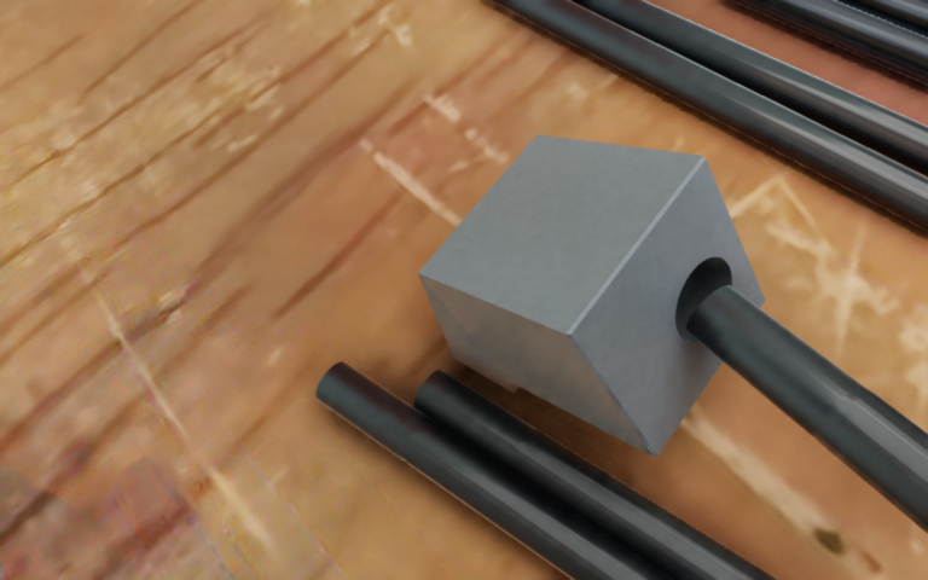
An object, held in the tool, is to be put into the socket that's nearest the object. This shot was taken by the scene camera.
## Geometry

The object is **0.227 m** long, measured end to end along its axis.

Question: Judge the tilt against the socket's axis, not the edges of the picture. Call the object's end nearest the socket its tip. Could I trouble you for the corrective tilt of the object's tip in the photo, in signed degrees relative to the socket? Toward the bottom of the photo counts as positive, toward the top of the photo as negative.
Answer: +20°
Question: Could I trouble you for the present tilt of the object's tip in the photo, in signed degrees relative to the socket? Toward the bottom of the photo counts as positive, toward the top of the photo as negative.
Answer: -20°
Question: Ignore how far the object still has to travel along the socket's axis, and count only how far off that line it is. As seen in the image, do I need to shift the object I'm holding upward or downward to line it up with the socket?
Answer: upward
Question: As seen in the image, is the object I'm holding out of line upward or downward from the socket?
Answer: downward
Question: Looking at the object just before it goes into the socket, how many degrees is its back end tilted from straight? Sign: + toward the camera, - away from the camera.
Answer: -10°
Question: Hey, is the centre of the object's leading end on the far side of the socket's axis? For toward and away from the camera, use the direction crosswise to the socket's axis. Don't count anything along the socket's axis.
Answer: no
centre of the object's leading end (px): (709, 309)
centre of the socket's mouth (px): (704, 300)
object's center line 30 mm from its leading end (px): (850, 421)
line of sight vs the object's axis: 69°
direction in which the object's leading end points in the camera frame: [-0.57, -0.59, 0.57]
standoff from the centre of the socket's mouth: 2.2 mm
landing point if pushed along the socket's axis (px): (699, 306)
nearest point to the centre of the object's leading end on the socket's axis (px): (714, 303)
